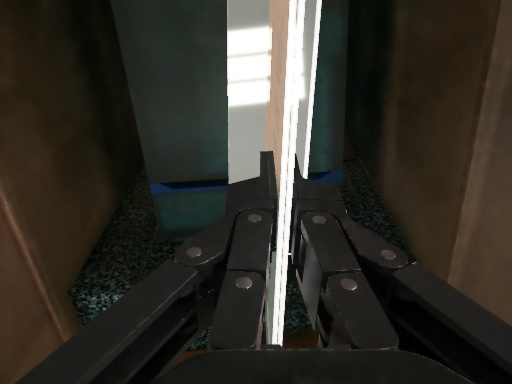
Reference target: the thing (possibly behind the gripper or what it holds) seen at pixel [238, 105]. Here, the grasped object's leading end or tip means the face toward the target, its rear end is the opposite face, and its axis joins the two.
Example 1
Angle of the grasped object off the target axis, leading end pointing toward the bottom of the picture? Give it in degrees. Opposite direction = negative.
+2
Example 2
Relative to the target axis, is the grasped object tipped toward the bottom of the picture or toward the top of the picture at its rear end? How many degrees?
Up, 2°
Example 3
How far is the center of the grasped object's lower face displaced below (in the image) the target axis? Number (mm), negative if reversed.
-30.8
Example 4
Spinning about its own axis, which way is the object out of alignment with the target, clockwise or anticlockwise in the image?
It's out clockwise.
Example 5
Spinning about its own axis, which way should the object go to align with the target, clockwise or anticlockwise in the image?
It should go anticlockwise.
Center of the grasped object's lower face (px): [270, 92]
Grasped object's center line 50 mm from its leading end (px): [274, 120]
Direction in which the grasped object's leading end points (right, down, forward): [0.01, -0.45, 0.90]
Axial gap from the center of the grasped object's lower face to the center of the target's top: 80.3 mm
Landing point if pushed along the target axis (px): [267, 61]
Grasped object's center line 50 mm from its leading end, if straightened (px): [274, 124]
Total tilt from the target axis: 2°
